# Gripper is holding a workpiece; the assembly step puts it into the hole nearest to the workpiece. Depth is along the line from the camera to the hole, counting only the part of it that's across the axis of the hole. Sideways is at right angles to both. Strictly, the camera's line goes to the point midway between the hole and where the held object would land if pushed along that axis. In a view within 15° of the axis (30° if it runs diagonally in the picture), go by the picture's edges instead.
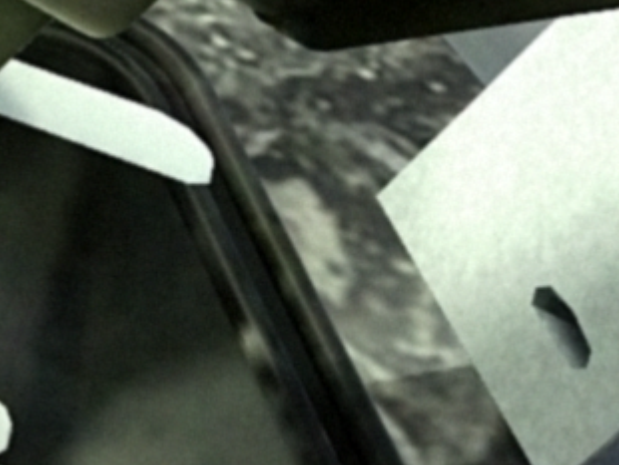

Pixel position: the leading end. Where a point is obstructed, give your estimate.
(207, 156)

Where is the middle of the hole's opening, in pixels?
(562, 325)

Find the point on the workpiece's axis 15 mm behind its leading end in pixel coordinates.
(99, 119)

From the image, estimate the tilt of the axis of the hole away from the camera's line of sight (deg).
38

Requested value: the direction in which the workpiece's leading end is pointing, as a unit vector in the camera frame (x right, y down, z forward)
[0.67, 0.19, 0.72]

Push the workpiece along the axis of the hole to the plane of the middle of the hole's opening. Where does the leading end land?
(525, 317)

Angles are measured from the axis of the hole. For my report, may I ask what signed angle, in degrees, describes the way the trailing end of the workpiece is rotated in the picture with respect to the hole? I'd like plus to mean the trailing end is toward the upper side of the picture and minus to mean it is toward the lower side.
-6°

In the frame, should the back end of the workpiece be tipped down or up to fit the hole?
up

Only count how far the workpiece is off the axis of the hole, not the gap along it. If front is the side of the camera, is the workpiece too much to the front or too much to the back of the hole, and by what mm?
Too much to the back, 6.7 mm.

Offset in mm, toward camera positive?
-6.7 mm

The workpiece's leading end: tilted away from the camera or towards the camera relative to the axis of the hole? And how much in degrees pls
4° towards

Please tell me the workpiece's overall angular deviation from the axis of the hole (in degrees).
8
